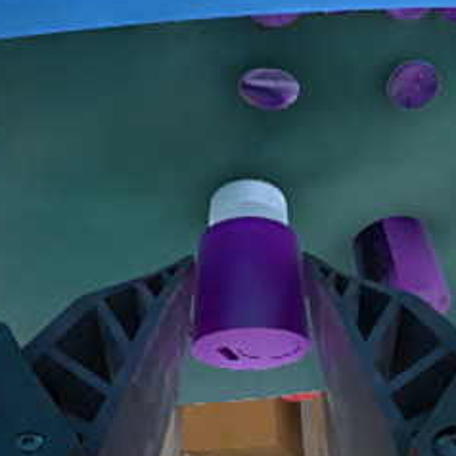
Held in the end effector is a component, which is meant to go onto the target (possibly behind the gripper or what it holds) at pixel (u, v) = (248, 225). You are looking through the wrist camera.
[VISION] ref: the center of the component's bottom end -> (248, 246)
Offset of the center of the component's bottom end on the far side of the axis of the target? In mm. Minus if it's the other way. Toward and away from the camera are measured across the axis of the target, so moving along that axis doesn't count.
-5.1
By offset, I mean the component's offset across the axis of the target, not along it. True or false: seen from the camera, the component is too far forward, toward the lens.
True
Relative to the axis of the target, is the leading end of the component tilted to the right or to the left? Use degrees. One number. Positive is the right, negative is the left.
0
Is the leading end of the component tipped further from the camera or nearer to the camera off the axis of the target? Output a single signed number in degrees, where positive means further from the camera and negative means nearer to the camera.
-4
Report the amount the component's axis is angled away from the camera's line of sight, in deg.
56°
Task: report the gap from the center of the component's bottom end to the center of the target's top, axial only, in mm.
11.8 mm
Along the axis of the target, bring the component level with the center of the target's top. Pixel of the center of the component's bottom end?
(247, 214)
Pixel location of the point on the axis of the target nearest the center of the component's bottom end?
(249, 258)
